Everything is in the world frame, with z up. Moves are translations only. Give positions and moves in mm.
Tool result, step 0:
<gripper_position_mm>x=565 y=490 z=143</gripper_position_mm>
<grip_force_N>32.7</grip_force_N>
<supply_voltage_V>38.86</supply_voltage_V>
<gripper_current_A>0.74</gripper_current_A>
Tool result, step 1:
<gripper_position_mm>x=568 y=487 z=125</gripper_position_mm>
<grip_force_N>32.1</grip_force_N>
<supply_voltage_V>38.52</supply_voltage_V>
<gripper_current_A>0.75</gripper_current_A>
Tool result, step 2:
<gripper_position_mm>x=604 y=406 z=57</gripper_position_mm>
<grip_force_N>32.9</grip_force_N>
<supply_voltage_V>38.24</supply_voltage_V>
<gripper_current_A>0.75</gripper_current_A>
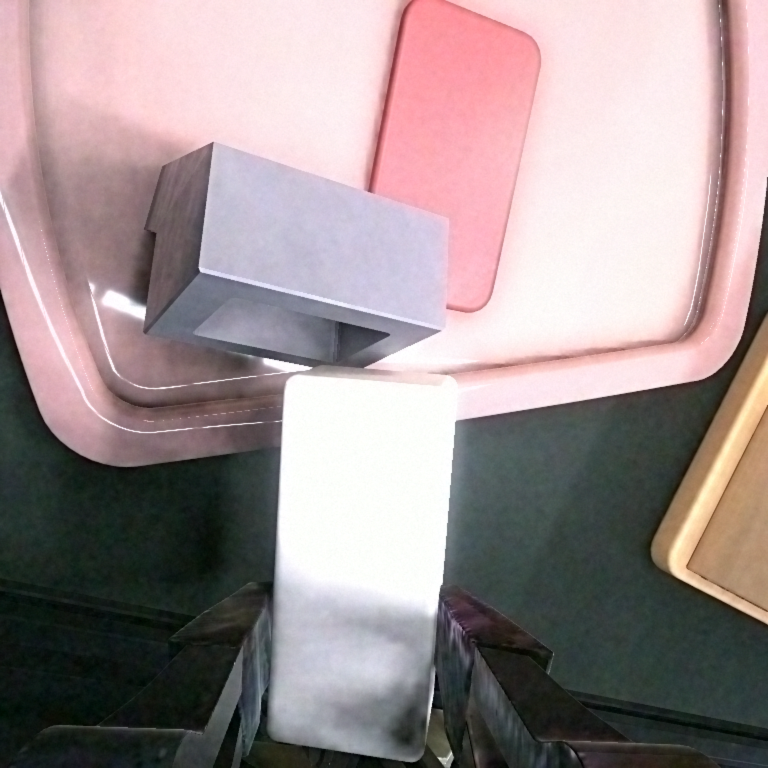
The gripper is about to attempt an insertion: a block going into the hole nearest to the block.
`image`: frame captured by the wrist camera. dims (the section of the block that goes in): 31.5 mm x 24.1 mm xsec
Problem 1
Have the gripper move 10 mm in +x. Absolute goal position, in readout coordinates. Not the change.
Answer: x=614 y=406 z=57
